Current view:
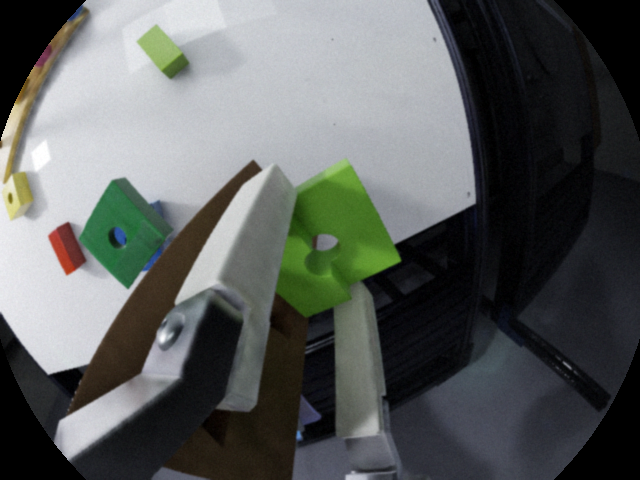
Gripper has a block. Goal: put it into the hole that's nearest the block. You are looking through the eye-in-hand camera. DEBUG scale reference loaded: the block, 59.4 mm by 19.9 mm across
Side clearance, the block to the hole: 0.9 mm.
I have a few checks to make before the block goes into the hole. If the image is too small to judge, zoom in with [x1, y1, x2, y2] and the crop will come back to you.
[160, 70, 450, 360]
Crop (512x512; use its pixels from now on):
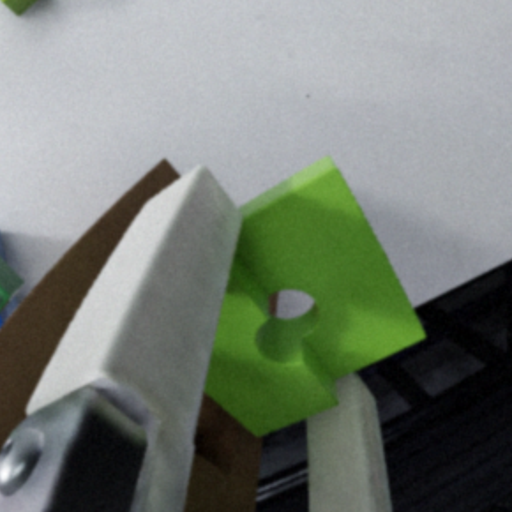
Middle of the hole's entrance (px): (165, 394)
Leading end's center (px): (200, 360)
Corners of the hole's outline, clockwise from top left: (101, 301), (238, 421), (229, 475), (68, 352)
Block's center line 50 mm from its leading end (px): (355, 282)
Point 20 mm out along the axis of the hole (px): (214, 368)
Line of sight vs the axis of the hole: 47°
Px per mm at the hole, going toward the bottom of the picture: 3.5
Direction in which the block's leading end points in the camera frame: [-0.85, 0.44, 0.28]
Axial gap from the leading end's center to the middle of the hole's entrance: 11 mm
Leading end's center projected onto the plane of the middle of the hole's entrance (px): (176, 373)
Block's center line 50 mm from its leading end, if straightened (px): (349, 278)
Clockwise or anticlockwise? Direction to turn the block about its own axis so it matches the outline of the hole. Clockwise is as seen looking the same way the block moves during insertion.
Clockwise
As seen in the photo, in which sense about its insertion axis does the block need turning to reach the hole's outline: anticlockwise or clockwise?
clockwise
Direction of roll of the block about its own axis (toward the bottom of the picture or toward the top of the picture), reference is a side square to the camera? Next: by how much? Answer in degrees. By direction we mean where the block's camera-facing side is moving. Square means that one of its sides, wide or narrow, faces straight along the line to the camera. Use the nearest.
Down, 35°
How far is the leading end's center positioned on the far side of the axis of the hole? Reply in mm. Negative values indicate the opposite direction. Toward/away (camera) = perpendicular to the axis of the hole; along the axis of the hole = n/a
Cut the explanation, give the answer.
9
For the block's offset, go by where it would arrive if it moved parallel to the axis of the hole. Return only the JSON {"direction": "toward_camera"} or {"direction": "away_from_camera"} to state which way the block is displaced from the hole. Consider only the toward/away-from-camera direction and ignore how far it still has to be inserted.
{"direction": "away_from_camera"}
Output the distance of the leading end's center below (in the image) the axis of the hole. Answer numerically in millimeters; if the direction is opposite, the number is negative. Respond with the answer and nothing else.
-4
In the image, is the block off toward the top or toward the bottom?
Top
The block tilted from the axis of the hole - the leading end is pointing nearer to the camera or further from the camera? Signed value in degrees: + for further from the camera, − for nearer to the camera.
-6
